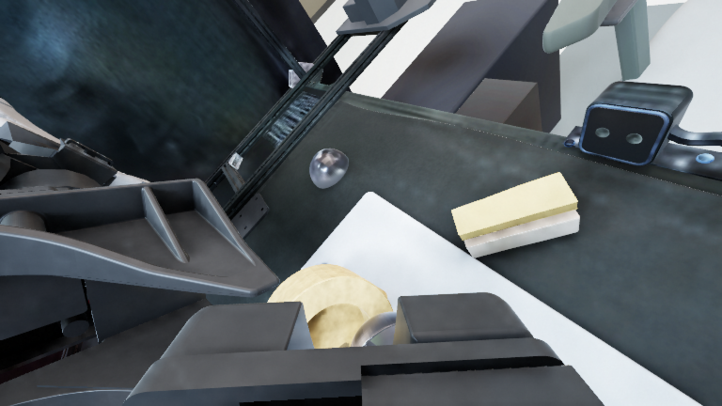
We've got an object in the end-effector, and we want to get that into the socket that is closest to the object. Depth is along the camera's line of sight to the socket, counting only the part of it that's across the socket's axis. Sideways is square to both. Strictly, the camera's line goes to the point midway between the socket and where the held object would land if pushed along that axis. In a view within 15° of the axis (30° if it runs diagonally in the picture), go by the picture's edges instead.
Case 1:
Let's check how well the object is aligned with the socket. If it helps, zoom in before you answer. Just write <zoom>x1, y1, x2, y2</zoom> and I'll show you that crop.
<zoom>230, 196, 440, 406</zoom>
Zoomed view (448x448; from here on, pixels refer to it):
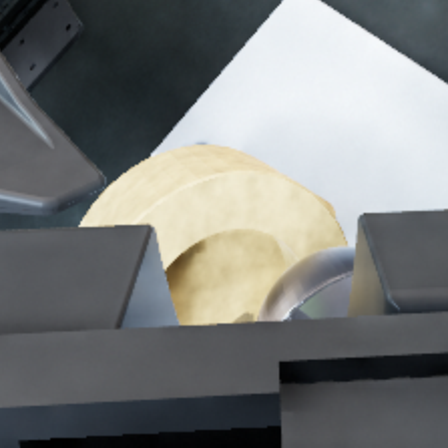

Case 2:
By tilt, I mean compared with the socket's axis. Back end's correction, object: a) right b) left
a

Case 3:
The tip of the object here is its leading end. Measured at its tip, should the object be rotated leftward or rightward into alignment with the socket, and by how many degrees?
Leftward, 13.9°

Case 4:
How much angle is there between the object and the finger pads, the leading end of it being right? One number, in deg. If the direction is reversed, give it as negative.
-17.3
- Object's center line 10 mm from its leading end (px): (329, 310)
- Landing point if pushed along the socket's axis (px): (295, 268)

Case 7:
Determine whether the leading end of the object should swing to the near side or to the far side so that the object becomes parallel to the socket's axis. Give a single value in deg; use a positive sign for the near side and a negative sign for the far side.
-7.3

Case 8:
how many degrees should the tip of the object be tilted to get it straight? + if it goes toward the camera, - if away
-7.3°
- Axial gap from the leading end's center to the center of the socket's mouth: 12 mm
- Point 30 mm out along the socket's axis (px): (275, 380)
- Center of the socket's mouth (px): (230, 320)
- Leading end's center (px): (315, 285)
